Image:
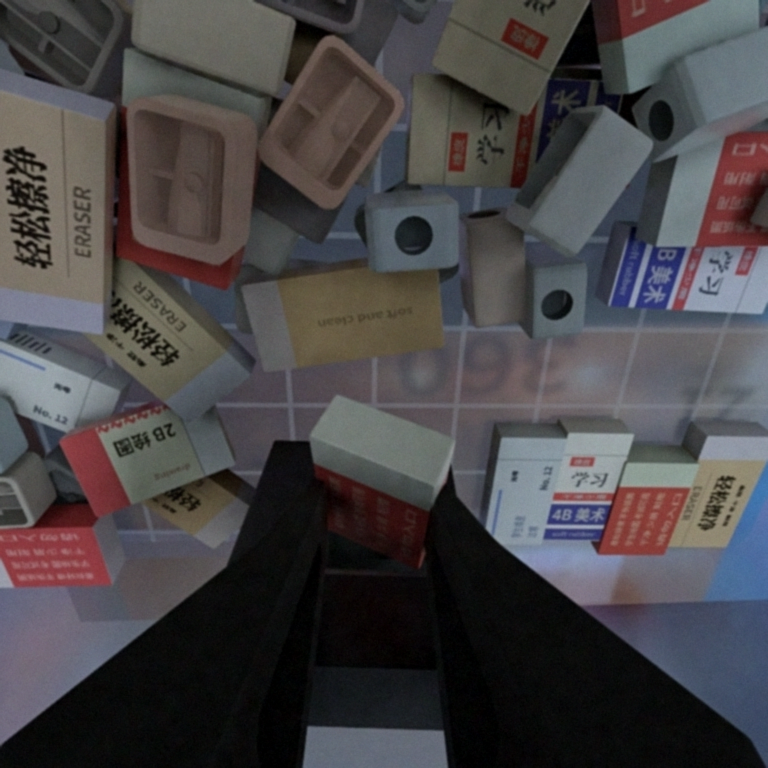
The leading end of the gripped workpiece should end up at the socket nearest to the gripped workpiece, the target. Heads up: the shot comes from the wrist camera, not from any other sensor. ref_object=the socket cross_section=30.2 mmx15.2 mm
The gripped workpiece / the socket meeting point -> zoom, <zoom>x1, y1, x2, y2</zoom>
<zoom>240, 290, 530, 580</zoom>
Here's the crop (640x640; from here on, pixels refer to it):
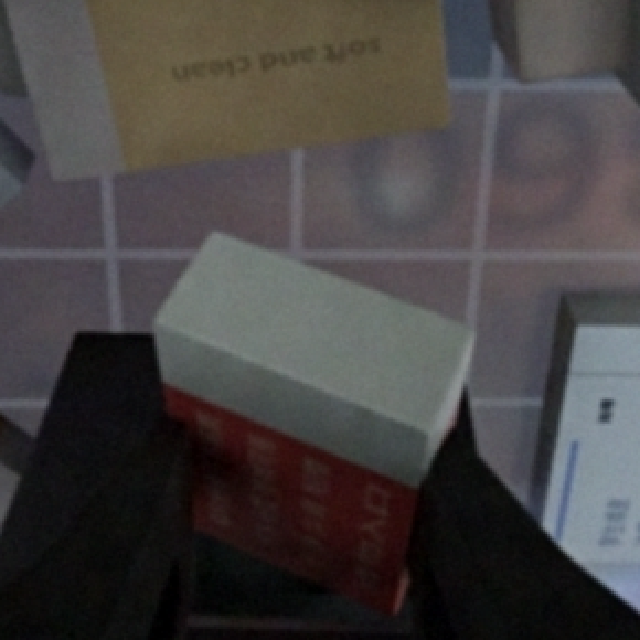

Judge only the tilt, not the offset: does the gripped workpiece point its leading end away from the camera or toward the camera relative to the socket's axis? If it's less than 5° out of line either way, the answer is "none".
Away

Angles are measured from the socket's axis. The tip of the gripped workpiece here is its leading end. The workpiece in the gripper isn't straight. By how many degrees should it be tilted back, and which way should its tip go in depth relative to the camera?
23°, tip toward the camera

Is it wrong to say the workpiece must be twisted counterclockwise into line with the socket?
No

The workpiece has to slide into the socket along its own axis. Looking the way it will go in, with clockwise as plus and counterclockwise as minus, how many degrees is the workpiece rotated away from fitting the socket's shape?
+23°

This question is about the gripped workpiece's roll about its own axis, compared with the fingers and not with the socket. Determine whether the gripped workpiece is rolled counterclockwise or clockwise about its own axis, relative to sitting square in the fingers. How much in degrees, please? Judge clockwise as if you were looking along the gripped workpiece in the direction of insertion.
Clockwise, 25°

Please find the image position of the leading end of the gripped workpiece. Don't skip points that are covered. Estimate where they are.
(308, 527)

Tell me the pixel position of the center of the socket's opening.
(308, 570)

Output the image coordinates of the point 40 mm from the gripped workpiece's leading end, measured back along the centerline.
(312, 347)

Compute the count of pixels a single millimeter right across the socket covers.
8.1

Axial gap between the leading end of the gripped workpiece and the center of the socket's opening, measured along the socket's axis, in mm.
7 mm

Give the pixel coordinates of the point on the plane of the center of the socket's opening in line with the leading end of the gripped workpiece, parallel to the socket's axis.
(306, 571)

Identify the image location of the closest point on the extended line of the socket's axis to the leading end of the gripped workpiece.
(310, 527)

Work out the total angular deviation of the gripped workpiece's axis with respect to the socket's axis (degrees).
23°
